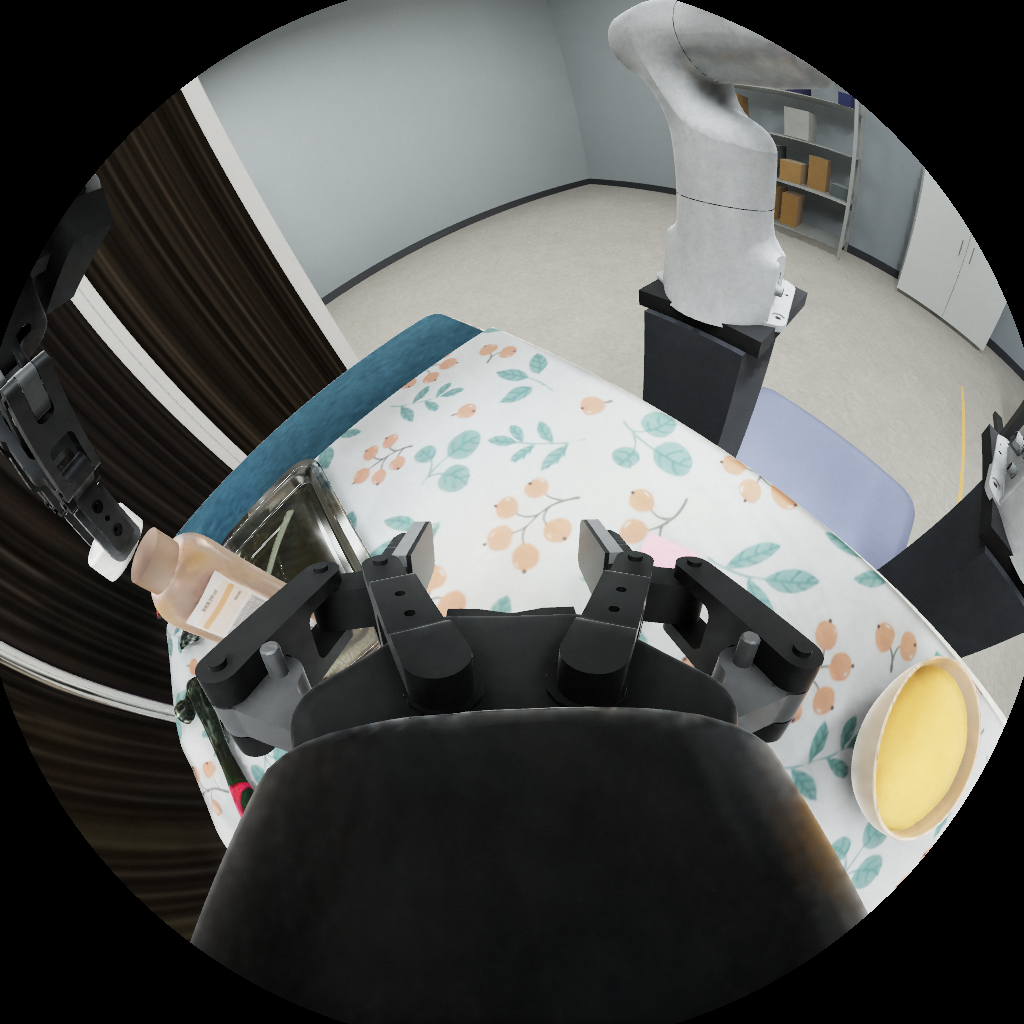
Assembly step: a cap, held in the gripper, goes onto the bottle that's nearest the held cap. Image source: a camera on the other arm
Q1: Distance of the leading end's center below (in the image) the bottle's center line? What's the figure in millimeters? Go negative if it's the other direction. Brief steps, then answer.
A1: Leading end at [125, 549], bottle at [143, 554]
Gap along the axis ≈ 14.4 mm
Pushed straight on, it lands at [143, 560]
Its miss has a component of 5.1 px down in the image
Scale that way ≈ 1.62 px/mm
Offset = 5.1 / 1.62 = 3.1 mm
=> 3.1

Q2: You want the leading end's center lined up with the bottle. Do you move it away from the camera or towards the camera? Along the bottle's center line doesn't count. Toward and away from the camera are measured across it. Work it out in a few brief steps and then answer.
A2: Leading end at [125, 549], bottle at [143, 554]
Gap along the axis ≈ 14.4 mm
Pushed straight on, it lands at [143, 560]
Its miss has a component of 2.7 px towards the camera
Scale that way ≈ 0.47 px/mm
Offset = 2.7 / 0.47 = 5.7 mm
=> Away

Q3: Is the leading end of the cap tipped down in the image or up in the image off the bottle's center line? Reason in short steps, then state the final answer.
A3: Leading end at [125, 549]
10 mm back along its center line: [113, 540]
If it were straight, that would be at [112, 541]
The difference has a component of 1.4 px up in the image
At about 1.73 px/mm, that's 1.4 / 1.73 = 0.8 mm
Its rear end leans asin(0.8 / 10) = 5° that way, so its leading end points down in the image
=> Down

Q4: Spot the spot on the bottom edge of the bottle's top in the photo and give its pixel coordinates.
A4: [132, 582]

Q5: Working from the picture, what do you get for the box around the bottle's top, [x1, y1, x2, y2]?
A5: [130, 527, 157, 582]

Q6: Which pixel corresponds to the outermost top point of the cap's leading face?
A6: [141, 519]

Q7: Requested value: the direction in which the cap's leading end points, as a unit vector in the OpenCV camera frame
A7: [0.21, 0.56, 0.80]

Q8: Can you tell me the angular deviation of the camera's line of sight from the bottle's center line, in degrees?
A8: 72

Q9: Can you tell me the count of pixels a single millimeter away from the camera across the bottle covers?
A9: 0.5

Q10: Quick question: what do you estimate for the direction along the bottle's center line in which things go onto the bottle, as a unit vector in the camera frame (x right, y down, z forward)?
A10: [0.23, 0.49, 0.84]

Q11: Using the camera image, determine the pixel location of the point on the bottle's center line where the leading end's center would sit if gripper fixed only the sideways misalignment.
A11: [125, 543]
